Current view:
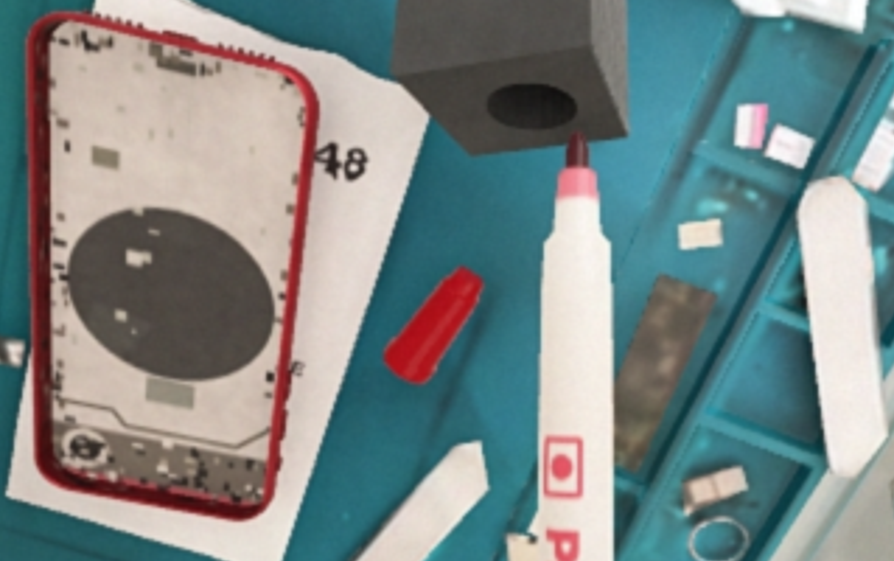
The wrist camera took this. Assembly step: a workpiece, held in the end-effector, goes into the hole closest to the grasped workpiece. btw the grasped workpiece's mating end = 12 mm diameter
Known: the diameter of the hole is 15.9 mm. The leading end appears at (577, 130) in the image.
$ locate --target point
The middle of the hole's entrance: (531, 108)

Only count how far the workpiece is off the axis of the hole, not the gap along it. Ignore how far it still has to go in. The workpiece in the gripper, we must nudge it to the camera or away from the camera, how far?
To the camera, 6 mm.
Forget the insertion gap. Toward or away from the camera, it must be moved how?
Toward the camera
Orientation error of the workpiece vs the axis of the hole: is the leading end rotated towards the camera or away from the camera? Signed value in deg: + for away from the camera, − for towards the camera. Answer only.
-4
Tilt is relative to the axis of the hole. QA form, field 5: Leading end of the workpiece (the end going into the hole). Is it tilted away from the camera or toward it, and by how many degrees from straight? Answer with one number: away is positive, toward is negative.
-4°
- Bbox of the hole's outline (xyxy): [485, 83, 577, 130]
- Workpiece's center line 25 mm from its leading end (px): (576, 263)
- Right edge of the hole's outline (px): (577, 109)
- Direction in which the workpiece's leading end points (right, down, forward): [0.00, -0.98, 0.22]
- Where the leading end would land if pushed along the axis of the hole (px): (577, 126)
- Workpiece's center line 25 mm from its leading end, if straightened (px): (577, 260)
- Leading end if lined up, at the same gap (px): (531, 112)
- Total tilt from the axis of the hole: 4°
